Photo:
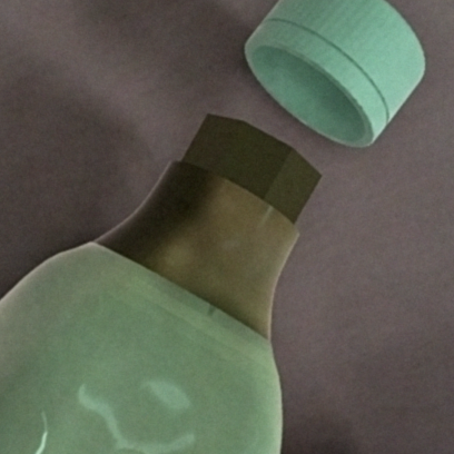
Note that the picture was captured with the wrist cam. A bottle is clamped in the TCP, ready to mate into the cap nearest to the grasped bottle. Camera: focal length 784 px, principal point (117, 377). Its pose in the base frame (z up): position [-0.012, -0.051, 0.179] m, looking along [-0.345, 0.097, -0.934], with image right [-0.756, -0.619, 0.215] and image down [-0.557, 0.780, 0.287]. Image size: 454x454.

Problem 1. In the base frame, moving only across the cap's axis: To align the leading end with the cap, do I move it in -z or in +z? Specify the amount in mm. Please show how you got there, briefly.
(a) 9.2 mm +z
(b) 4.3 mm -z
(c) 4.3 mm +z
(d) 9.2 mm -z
Move right ≈ 0.2 mm, along [-0.95, 0.00, 0.32]
Move away from the camera ≈ 4.6 mm, along [-0.32, 0.01, -0.95]
z: 0.2 × 0.32 + 4.6 × -0.95 = -4.3 mm
Answer: b

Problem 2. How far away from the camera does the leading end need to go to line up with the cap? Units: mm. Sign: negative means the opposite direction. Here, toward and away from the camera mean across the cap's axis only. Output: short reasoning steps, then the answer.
Leading end at (262, 150), cap at (307, 95)
Gap along the axis ≈ 14.6 mm
Pushed straight in, it lands at (311, 87)
Its miss has a component of 8.5 px towards the camera
Scale that way ≈ 1.84 px/mm
Offset = 8.5 / 1.84 = 4.6 mm
Answer: 4.6

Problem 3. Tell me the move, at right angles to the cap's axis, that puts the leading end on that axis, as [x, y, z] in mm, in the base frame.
[-1.7, 0.1, -4.3]

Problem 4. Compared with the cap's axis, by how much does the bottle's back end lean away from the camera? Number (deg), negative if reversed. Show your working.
If it were straight, the bottle would be seen about 76° from end-on
It's seen about 76° from end-on
Its back end leans 76 - 76 = 0°
Answer: 0

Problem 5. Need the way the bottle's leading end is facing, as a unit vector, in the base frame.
[0.14, -0.99, -0.07]

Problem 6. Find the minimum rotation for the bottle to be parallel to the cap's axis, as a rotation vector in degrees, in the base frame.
[-3, 0, -8]

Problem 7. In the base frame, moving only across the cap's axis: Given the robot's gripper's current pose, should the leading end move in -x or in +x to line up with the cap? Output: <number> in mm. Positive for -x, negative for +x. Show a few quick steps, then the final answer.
Move right ≈ 0.2 mm, along [-0.95, 0.00, 0.32]
Move away from the camera ≈ 4.6 mm, along [-0.32, 0.01, -0.95]
x: 0.2 × -0.95 + 4.6 × -0.32 = -1.7 mm
Answer: 1.7

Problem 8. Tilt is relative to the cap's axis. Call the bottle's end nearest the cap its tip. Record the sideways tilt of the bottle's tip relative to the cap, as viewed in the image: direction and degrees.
Left, 9°
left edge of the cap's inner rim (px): (252, 50)
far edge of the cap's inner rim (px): (293, 112)
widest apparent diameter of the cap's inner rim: 140 px
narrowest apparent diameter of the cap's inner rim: 48 px
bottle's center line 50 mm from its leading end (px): (132, 379)
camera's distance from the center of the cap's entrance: 16.5 cm
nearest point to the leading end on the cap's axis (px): (259, 156)
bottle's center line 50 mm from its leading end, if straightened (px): (100, 358)
